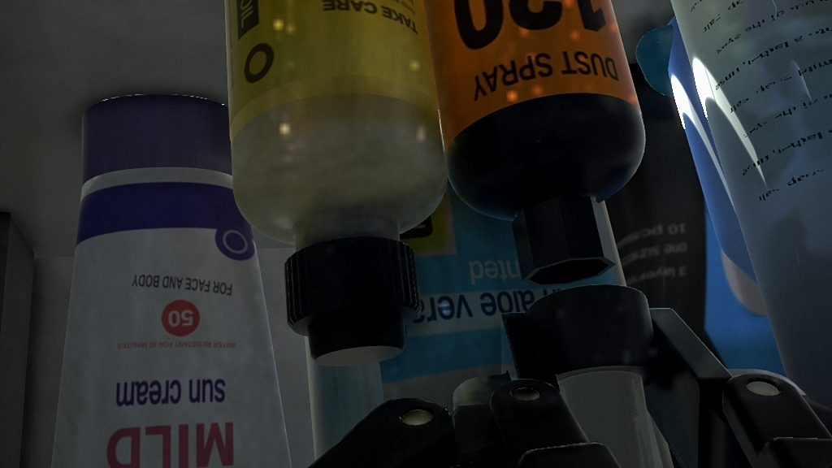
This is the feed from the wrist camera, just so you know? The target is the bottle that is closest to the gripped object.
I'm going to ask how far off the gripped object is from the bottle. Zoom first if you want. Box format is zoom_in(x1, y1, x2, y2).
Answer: zoom_in(500, 178, 790, 468)
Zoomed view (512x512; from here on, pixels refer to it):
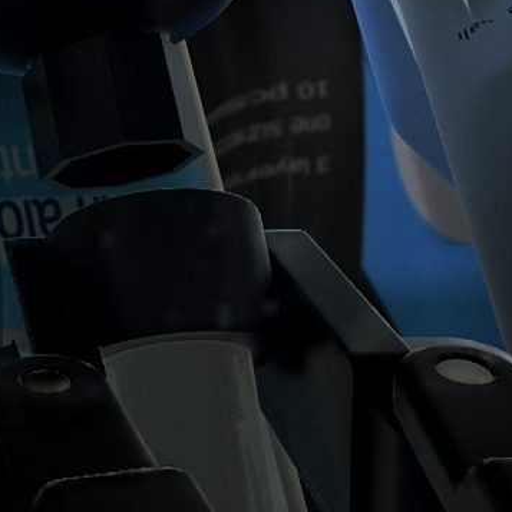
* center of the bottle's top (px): (121, 166)
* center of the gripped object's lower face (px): (151, 226)
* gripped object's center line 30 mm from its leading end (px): (191, 472)
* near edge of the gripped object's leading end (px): (144, 187)
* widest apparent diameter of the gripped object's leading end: 213 px
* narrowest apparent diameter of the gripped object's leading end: 72 px
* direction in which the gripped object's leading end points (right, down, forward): [-0.04, -0.89, 0.46]
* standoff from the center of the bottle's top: 8 mm
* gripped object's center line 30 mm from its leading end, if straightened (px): (206, 474)
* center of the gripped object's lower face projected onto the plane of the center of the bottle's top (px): (138, 164)
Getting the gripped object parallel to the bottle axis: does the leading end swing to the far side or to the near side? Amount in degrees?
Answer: near side, 7.3°
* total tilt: 8.0°
